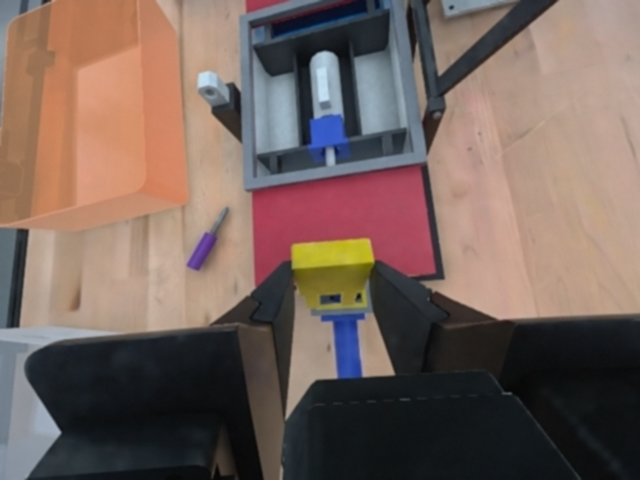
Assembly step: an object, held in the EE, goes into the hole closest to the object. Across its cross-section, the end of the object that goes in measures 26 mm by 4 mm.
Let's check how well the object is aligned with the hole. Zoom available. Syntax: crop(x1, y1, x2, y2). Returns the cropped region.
crop(220, 210, 430, 420)
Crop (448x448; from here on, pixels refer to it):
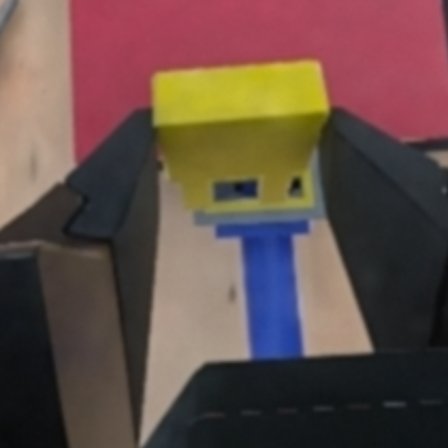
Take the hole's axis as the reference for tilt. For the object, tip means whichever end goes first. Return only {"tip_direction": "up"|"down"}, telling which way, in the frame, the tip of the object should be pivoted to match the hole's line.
{"tip_direction": "up"}
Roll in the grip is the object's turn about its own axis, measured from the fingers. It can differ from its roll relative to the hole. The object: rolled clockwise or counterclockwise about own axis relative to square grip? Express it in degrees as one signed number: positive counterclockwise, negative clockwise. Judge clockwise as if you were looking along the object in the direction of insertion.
2
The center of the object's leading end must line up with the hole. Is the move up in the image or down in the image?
up
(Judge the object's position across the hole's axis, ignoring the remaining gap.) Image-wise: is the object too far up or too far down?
Too far down
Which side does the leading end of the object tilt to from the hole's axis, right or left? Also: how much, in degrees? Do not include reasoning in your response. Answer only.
10 degrees left
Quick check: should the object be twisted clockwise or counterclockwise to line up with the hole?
clockwise
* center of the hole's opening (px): [256, 189]
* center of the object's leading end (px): [234, 203]
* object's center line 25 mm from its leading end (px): [235, 168]
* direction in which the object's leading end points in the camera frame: [0.02, 0.53, 0.85]
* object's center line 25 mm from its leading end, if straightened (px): [214, 213]
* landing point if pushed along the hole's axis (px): [250, 196]
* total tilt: 25 degrees
